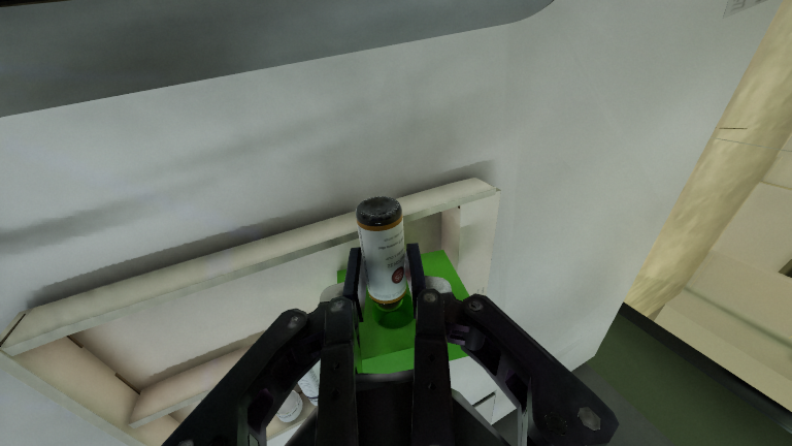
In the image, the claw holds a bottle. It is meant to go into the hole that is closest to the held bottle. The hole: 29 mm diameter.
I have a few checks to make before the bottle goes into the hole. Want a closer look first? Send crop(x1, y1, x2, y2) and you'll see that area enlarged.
crop(320, 220, 490, 390)
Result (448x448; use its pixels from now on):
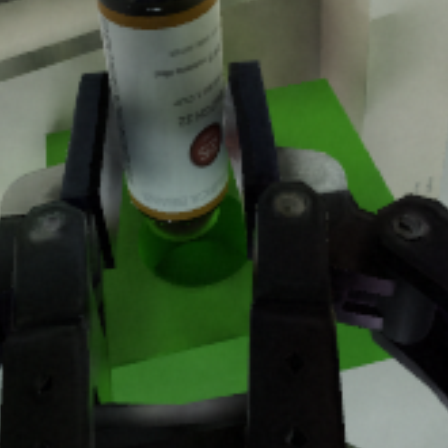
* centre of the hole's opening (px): [196, 234]
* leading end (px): [182, 210]
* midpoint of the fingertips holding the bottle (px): [170, 98]
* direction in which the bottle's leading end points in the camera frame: [0.06, 0.83, 0.55]
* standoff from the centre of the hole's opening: 0.0043 m
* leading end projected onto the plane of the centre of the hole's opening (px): [183, 221]
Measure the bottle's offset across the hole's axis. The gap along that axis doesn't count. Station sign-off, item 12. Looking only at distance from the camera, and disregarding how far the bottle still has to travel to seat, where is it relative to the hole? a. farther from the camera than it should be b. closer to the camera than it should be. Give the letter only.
a
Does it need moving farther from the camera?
No.
